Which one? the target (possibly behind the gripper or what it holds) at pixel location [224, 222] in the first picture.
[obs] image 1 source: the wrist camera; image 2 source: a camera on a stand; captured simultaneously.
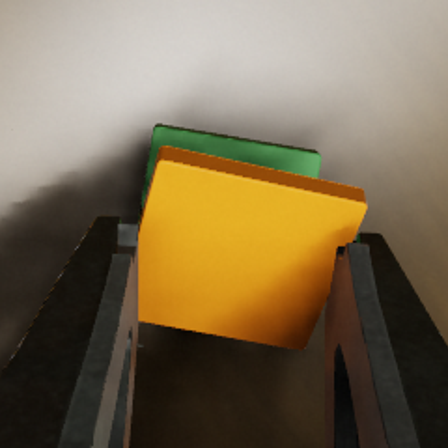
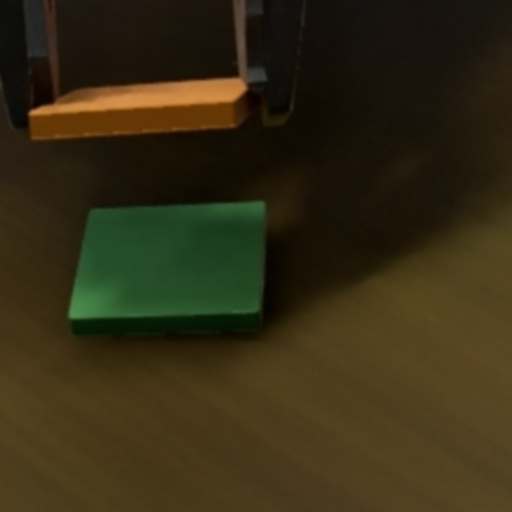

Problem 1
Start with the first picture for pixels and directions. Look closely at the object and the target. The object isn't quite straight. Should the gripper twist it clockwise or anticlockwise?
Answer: anticlockwise

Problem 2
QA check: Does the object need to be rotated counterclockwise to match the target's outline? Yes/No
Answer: Yes

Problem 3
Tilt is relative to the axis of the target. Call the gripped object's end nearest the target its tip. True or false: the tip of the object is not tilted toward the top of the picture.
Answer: False

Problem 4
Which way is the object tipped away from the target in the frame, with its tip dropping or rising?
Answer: rising

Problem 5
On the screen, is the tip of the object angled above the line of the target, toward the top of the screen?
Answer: Yes

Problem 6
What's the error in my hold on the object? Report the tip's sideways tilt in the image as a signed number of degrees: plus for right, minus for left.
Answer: 3°

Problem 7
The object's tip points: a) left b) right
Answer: b

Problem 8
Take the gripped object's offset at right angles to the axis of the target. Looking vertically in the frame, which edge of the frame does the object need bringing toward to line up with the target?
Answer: The bottom edge

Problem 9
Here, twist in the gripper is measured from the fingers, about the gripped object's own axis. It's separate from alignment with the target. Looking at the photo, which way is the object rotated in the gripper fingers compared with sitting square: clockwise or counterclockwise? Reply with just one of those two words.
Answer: clockwise
